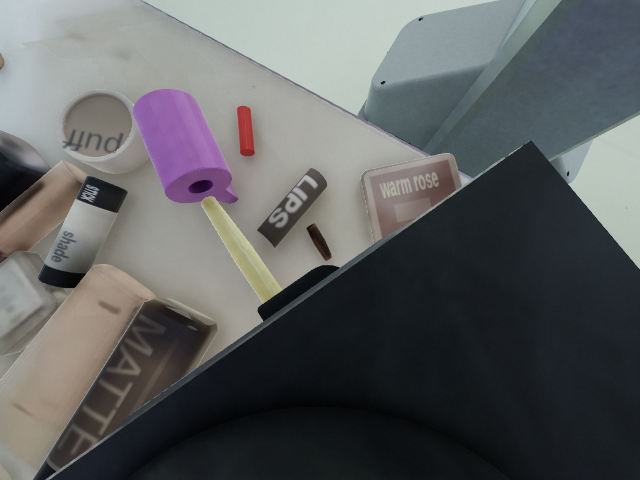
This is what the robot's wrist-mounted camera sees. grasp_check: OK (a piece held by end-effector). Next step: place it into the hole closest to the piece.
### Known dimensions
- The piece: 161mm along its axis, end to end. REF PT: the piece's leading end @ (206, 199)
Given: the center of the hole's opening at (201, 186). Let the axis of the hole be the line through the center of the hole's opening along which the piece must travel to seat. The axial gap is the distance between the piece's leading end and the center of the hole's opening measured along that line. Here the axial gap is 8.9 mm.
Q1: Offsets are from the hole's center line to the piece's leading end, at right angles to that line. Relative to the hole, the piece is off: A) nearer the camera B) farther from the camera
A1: A
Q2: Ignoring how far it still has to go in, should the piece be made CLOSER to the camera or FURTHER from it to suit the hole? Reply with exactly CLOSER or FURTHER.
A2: FURTHER
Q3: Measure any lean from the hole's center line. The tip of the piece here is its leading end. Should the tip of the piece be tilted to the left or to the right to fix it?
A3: The tip should be tilted to the right.
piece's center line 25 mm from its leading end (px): (236, 241)
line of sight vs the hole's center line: 63°
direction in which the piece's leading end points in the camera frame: [-0.59, -0.80, 0.09]
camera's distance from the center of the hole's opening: 14.6 cm
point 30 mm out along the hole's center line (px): (224, 240)
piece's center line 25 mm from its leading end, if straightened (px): (227, 246)
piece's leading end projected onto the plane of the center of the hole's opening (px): (199, 183)
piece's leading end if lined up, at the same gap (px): (207, 202)
